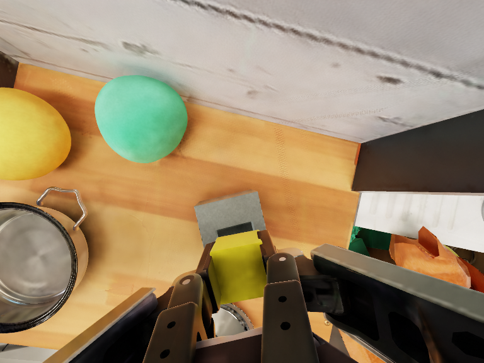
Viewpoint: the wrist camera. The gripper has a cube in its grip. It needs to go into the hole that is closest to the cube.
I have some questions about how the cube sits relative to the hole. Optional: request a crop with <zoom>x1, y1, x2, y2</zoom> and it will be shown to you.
<zoom>180, 200, 280, 300</zoom>
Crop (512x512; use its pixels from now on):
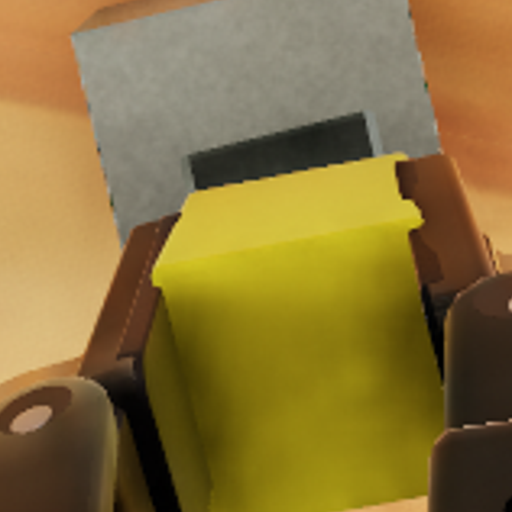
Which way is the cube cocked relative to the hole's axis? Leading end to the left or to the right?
Right
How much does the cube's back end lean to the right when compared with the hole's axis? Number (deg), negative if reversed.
-6
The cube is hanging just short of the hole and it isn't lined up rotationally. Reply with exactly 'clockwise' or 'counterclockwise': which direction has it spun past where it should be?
clockwise
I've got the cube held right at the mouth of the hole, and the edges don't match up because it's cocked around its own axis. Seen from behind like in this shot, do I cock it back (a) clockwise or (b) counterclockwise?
b
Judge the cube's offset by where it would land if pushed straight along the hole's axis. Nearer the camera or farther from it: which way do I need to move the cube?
Farther from it.
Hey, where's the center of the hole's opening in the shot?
(299, 228)
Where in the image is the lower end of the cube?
(318, 279)
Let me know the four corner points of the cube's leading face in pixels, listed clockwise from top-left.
(186, 191), (406, 149), (449, 367), (230, 408)
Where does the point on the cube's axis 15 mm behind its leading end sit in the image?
(315, 325)
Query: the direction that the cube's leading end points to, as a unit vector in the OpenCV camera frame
[0.02, -0.02, 1.00]
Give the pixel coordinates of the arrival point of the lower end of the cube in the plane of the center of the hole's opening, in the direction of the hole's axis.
(302, 222)
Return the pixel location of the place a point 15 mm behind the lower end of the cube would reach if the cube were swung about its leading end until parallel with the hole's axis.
(329, 323)
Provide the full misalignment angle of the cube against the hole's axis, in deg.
6
